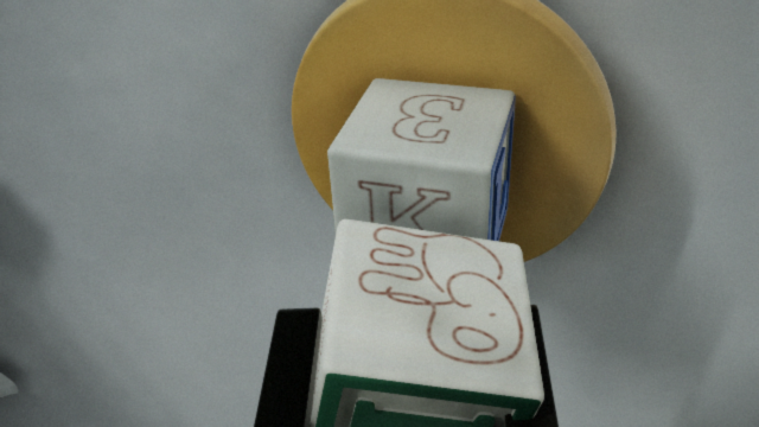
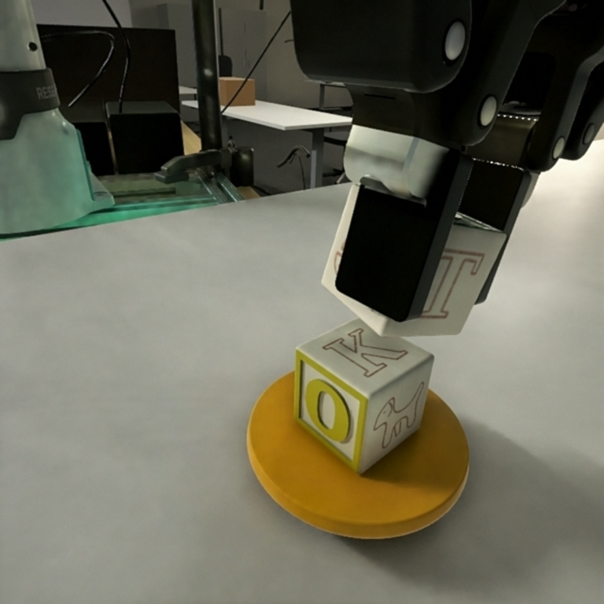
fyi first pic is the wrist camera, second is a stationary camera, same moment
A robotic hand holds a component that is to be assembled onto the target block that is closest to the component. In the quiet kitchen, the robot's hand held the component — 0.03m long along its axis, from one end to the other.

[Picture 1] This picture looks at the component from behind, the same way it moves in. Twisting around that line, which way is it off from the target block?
Clockwise.

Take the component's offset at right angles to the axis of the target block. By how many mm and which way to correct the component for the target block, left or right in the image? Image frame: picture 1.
5.2 mm left

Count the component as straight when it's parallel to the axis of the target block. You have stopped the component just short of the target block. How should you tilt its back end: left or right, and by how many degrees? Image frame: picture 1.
Left, 15°

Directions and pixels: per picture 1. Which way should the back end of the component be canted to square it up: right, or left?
It should be canted left.

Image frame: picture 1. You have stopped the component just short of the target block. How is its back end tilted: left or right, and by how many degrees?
Right, 15°

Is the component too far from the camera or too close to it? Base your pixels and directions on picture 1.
Too far from the camera, by 1.4 mm.
